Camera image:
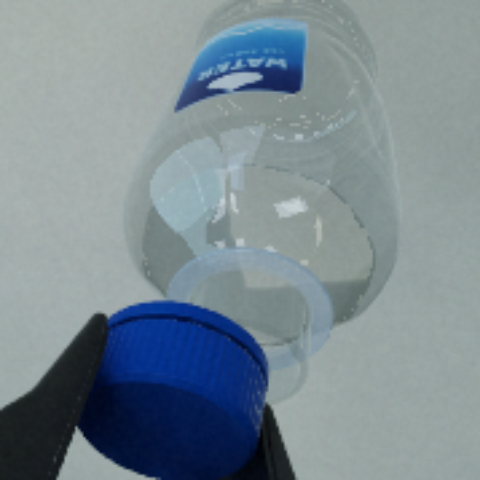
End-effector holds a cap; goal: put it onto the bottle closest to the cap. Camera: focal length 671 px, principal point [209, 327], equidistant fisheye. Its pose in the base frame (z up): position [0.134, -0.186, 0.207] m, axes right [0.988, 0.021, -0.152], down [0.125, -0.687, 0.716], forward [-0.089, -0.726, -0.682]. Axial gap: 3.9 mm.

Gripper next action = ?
Move the cap 10.2 mm to the right and 2.3 mm further from the camera. Then guide it straight on.

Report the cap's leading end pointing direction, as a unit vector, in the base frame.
[0.02, 0.01, -1.00]

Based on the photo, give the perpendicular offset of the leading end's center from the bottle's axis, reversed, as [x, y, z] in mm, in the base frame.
[9.9, -3.3, 0.0]

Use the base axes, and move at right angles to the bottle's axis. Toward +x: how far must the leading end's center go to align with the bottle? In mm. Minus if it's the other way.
9.9

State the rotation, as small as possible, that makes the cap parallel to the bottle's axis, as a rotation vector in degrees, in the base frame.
[-1, 1, 0]

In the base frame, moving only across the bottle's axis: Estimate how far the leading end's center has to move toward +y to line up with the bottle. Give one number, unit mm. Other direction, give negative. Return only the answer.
-3.3

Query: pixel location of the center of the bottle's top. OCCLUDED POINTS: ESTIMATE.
[240, 366]

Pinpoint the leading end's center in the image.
[181, 363]

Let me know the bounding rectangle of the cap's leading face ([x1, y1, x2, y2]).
[95, 299, 269, 416]

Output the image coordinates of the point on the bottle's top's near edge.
[252, 320]

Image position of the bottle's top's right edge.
[307, 379]

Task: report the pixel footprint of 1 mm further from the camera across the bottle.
3.7

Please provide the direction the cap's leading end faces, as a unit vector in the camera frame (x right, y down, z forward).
[0.17, -0.72, 0.67]

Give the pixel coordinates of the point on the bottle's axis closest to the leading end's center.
[237, 383]

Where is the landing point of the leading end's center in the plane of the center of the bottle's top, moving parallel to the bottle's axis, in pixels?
[185, 346]
